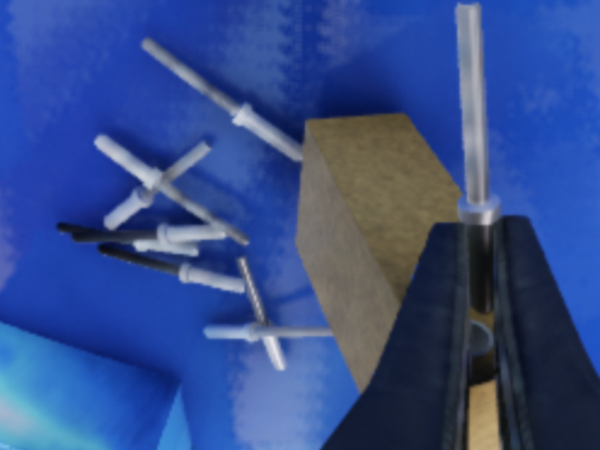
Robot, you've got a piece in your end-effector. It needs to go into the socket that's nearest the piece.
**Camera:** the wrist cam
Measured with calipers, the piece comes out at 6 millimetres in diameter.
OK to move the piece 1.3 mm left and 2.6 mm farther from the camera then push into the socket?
No. Tilt the piece's back end 14° right and 5° closer to the camera, pivoting on its leading end. Then make that move, and slide it straight in.
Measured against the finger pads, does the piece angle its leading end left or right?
right
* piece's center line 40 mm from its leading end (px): (471, 62)
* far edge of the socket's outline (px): (472, 322)
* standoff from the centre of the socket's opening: 10.1 mm
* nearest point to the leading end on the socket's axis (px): (479, 296)
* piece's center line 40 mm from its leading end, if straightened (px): (546, 84)
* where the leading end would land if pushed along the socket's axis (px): (472, 350)
